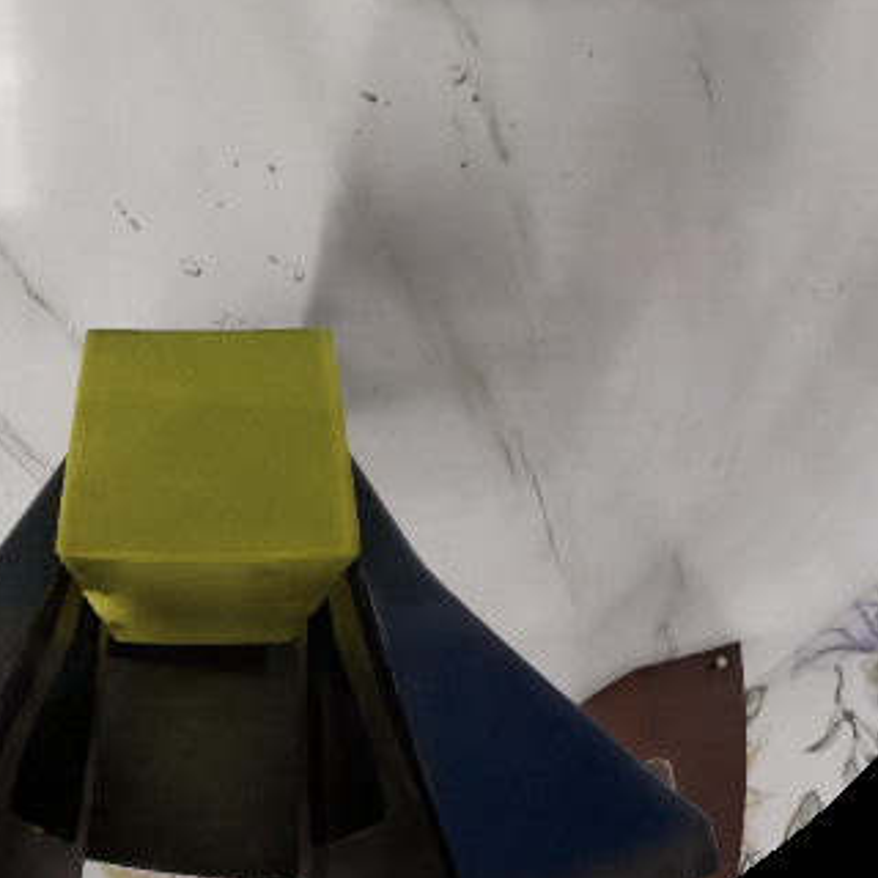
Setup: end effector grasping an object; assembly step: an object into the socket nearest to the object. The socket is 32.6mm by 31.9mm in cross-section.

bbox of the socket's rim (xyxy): [83, 516, 282, 675]
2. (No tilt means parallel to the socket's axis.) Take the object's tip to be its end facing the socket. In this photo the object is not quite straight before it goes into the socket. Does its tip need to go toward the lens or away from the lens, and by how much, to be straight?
Toward the lens, 12°
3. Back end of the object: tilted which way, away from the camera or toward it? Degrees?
Toward the camera, 12°
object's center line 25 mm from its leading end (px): (206, 528)
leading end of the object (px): (205, 569)
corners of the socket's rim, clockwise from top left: (120, 516), (282, 532), (270, 675), (83, 651)
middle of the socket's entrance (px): (189, 593)
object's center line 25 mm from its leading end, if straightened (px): (205, 497)
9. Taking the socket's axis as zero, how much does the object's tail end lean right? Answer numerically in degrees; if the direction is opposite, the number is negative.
0
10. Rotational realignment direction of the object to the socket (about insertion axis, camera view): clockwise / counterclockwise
clockwise
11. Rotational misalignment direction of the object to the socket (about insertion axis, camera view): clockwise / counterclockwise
counterclockwise
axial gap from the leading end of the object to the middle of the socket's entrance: 9.8 mm
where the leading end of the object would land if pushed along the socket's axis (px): (204, 592)
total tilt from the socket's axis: 12°
